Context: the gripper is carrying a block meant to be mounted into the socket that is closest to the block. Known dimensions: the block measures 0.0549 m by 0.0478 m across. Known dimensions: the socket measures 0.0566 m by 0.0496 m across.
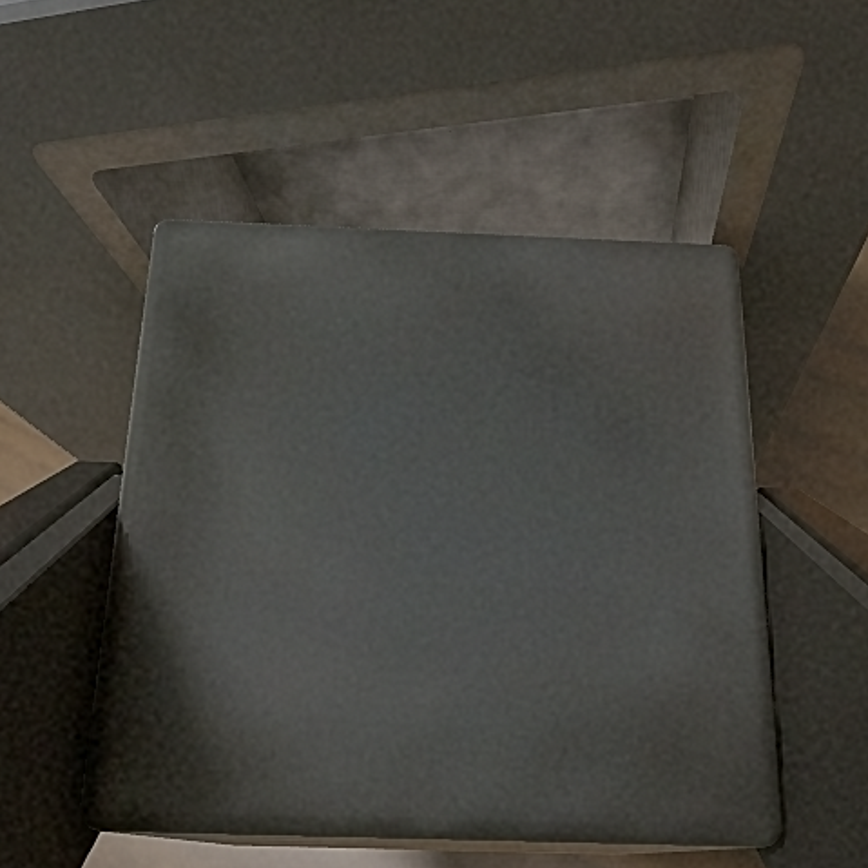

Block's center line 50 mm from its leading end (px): (430, 790)
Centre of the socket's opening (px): (440, 327)
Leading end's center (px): (440, 384)

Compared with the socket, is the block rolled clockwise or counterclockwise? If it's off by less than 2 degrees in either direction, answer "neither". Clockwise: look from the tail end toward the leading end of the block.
Clockwise

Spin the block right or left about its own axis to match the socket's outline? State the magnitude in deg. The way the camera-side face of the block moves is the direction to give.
Left, 12 degrees

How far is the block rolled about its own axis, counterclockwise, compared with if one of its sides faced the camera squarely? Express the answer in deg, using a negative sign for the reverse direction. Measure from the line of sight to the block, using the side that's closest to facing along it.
-1

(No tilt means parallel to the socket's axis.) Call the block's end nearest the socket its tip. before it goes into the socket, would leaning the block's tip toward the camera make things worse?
no

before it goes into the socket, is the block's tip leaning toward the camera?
no

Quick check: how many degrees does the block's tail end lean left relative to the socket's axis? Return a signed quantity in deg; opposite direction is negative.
-1

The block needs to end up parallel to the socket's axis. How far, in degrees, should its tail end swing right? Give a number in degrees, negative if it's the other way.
-1

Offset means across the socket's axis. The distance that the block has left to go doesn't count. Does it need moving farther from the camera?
No.

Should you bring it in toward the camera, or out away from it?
In toward the camera
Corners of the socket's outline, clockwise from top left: (84, 172), (746, 88), (669, 427), (287, 446)
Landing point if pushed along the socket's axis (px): (441, 362)
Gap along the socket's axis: 2.9 mm
